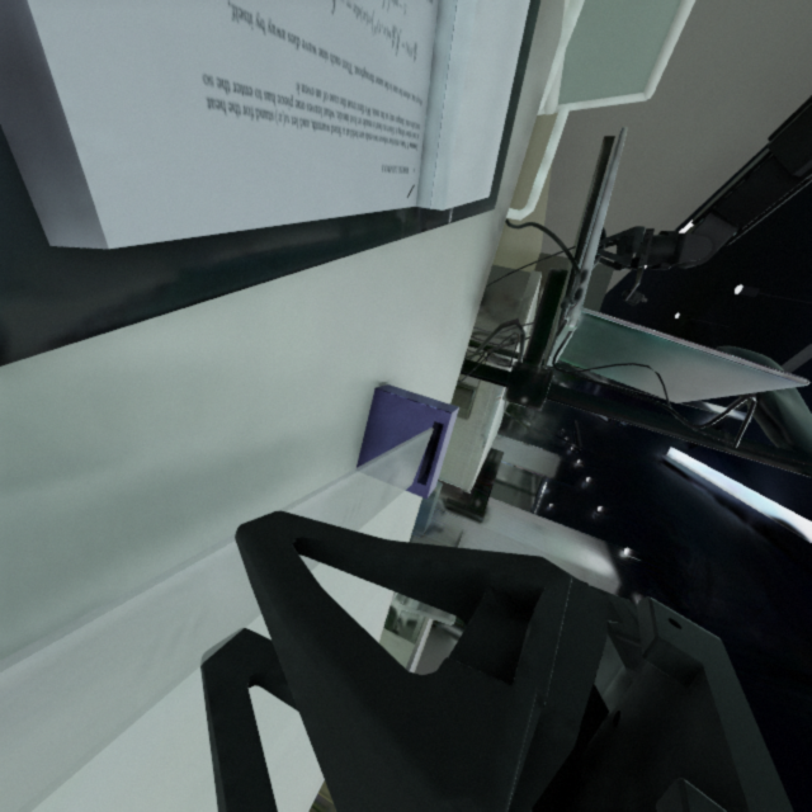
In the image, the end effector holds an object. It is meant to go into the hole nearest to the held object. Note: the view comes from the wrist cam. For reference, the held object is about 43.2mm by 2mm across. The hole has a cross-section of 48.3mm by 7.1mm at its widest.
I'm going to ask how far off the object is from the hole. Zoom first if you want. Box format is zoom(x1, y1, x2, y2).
zoom(270, 380, 440, 550)
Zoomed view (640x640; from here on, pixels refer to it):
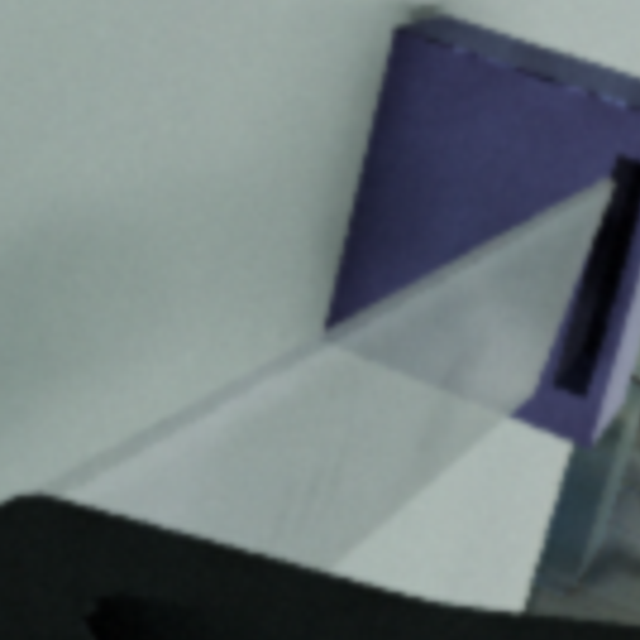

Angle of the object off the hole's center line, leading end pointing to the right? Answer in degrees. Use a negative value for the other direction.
3.6

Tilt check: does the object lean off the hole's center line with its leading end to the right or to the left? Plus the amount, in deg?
3.6° right

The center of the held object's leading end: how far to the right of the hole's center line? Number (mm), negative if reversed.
-2

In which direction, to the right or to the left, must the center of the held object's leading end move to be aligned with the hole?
Right

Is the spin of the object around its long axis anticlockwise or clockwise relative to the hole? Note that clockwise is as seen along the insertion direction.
Clockwise
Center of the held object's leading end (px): (568,288)
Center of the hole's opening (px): (601,278)
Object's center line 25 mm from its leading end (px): (515,327)
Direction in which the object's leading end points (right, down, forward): [0.38, -0.12, 0.92]
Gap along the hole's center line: 17 mm
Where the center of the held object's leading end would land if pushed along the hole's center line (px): (593,264)
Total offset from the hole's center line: 3 mm
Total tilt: 3.9°
